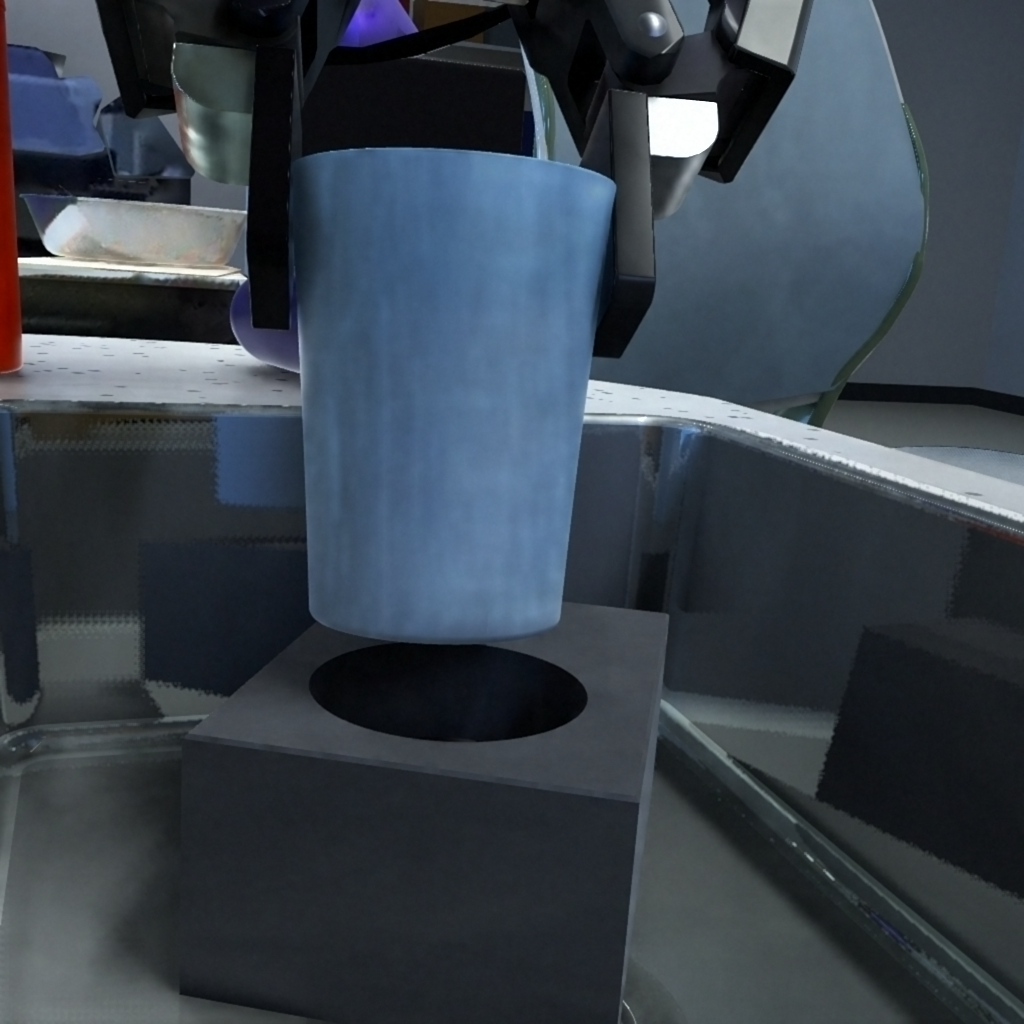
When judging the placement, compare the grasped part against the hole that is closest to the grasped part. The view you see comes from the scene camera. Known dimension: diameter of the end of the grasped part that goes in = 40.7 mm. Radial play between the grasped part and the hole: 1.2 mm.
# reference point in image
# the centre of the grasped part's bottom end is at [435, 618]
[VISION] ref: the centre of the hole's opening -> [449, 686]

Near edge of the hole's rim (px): [447, 742]
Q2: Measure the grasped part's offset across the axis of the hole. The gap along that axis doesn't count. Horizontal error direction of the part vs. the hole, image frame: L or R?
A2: L
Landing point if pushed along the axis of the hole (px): [431, 679]
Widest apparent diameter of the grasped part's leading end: 251 px
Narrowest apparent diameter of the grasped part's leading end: 51 px
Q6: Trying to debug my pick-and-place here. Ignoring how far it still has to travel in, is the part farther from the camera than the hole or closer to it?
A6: Farther
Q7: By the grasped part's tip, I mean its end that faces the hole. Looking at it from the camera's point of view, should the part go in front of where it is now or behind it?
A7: front
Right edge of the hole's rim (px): [587, 693]
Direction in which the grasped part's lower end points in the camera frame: [-0.05, 0.99, 0.11]
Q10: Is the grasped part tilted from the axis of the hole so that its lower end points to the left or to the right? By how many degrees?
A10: 1 degree right
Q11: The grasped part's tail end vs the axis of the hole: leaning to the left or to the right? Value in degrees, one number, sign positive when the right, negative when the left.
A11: -1
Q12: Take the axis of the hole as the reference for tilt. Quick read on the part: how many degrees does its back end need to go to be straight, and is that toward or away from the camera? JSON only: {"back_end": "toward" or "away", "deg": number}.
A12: {"back_end": "toward", "deg": 6}
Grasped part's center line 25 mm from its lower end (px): [442, 457]
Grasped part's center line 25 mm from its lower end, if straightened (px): [444, 460]
